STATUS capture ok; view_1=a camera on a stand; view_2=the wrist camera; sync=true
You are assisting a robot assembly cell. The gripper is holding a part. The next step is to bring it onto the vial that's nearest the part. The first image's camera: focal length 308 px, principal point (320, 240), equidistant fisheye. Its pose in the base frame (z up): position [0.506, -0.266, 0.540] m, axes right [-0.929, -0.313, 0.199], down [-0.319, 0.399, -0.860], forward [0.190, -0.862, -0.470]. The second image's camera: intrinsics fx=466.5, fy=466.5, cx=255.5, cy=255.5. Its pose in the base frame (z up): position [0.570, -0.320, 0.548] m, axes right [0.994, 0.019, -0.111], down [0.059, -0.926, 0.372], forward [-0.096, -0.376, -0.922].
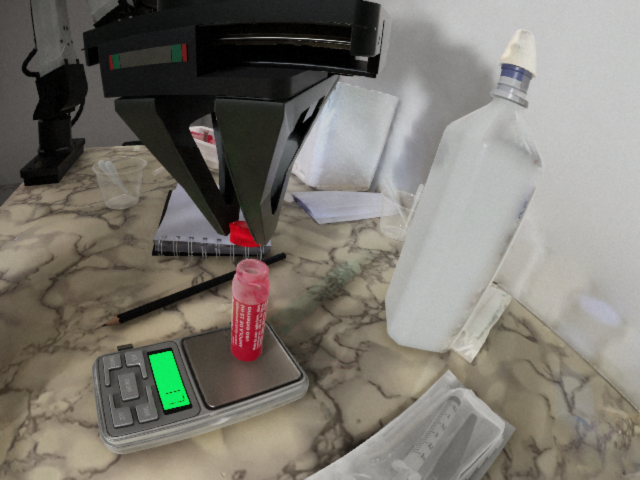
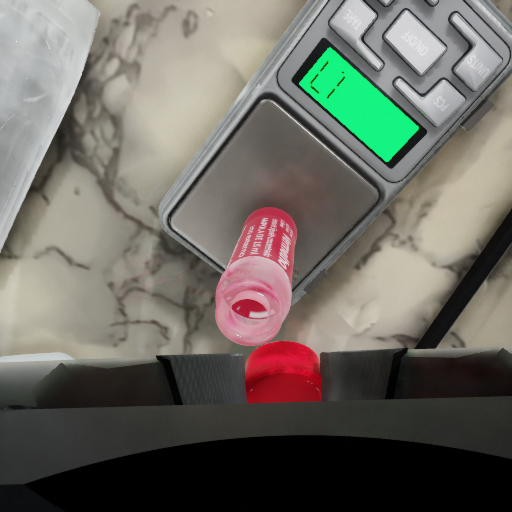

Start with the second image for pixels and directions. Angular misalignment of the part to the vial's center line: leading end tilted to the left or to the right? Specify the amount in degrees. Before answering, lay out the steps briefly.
Leading end at (282, 364)
10 mm back along its center line: (284, 404)
If it were straight, that would be at (279, 394)
The difference has a component of 6.9 px to the right
At about 5.02 px/mm, that's 6.9 / 5.02 = 1.4 mm
Its back end leans asin(1.4 / 10) = 8° that way, so its leading end points to the left
Final answer: Left, 8°
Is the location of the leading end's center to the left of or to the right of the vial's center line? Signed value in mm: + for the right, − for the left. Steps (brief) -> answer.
Leading end at (282, 364), vial at (248, 318)
Gap along the axis ≈ 7.2 mm
Pushed straight on, it lands at (284, 346)
Its miss has a component of 40.8 px to the right
Scale that way ≈ 4.34 px/mm
Offset = 40.8 / 4.34 = 9.4 mm
Final answer: +9.4
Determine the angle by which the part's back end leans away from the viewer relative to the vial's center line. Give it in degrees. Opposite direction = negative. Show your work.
Leading end at (282, 364)
10 mm back along its center line: (284, 404)
If it were straight, that would be at (279, 394)
The difference has a component of 10.1 px away from the viewer
At about 4.05 px/mm, that's 10.1 / 4.05 = 2.5 mm
Its back end leans asin(2.5 / 10) = 14° that way, so its leading end points toward the viewer
Final answer: +14
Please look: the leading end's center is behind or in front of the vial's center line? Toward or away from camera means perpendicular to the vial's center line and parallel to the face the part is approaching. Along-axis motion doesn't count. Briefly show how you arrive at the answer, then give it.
The second image: leading end at (282, 364), vial at (248, 318)
The first image: leading end at (245, 242), vial at (252, 267)
Let g be the gap along the axis, d the offset away from the second image's camera, and s the offset to the right in the second image
s ≈ 9.4 mm
In the second image it looks 7.9 mm out along the axis: 0.51 g + 0.86 d - 0.07 s = 7.9
In the first image it looks 11.6 mm out along the axis: 0.82 g + 0.48 d + 0.31 s = 11.6
Solving: g = 7.3 mm, d = 5.6 mm
Final answer: Behind
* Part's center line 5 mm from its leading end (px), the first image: (247, 232)
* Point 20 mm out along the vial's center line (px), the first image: (257, 230)
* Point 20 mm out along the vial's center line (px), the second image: (234, 370)
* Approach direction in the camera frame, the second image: [0.11, -0.37, 0.92]
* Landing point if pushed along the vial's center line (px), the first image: (244, 254)
